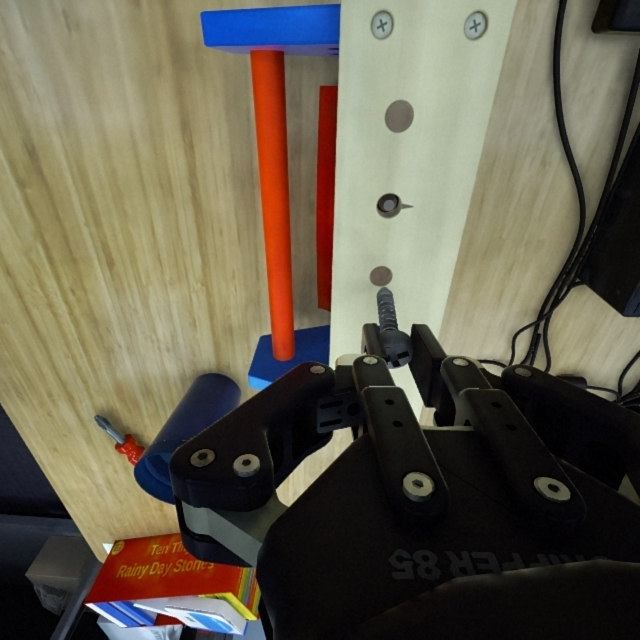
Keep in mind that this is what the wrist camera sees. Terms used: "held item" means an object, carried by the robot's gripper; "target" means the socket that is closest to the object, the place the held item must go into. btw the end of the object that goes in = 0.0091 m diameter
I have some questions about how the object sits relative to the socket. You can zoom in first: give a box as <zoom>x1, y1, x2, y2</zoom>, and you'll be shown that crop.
<zoom>320, 240, 420, 340</zoom>
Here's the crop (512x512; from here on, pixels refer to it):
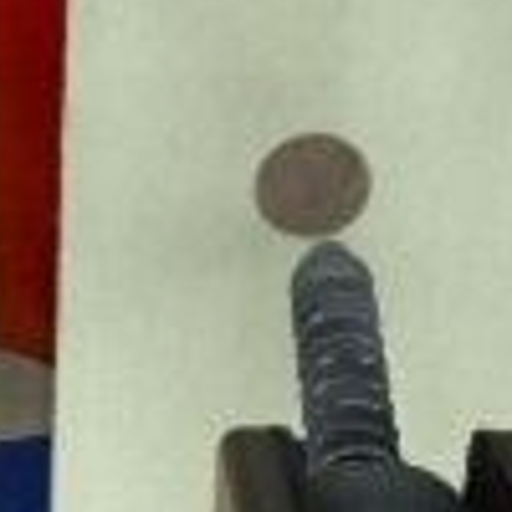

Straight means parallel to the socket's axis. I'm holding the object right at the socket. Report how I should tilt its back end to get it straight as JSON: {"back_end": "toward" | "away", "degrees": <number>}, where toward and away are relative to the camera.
{"back_end": "toward", "degrees": 8}

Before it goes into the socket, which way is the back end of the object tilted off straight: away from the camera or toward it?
The back end is tilted 8° away from the camera.

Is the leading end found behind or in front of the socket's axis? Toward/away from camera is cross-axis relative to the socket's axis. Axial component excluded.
behind

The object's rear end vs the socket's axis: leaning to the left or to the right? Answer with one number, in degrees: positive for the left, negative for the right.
2
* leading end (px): [327, 261]
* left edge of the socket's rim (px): [258, 198]
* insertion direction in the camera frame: [0.05, -0.55, 0.84]
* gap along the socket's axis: 9.4 mm
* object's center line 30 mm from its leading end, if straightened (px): [357, 411]
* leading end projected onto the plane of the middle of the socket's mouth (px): [320, 221]
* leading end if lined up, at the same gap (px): [320, 225]
